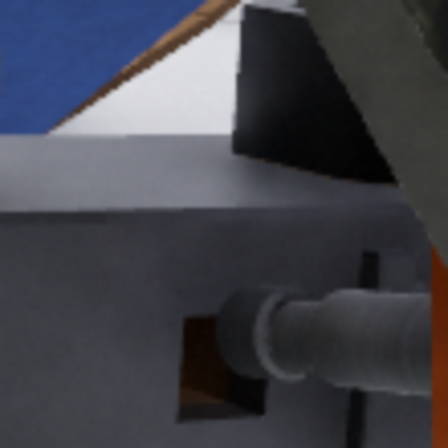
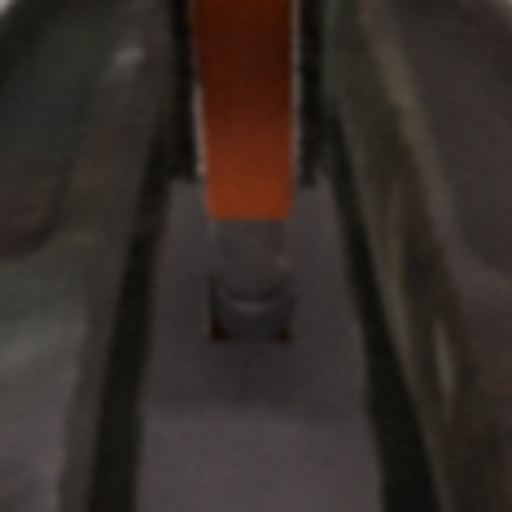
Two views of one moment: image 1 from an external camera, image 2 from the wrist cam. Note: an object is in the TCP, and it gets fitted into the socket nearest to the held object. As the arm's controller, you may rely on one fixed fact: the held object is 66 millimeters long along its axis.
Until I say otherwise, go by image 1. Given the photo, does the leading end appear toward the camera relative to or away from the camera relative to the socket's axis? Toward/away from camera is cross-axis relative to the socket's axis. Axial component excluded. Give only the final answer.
Toward

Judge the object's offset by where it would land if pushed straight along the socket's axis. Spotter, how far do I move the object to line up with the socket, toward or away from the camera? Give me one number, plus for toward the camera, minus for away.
-2 mm

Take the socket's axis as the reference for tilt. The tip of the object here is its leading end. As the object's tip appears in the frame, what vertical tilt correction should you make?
Tip tilted up

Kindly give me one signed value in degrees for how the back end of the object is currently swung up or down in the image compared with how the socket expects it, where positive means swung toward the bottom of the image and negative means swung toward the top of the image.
-8°
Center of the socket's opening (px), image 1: [224, 367]
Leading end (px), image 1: [249, 329]
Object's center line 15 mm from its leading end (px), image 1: [356, 339]
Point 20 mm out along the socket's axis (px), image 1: [361, 417]
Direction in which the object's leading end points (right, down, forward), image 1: [-0.59, -0.08, 0.80]
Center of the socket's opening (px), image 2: [249, 308]
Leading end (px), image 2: [253, 313]
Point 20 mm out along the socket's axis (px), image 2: [249, 172]
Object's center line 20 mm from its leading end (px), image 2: [249, 195]
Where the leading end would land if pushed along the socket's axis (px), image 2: [253, 338]
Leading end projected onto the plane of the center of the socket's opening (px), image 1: [225, 321]

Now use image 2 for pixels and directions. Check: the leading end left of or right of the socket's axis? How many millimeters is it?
0 mm
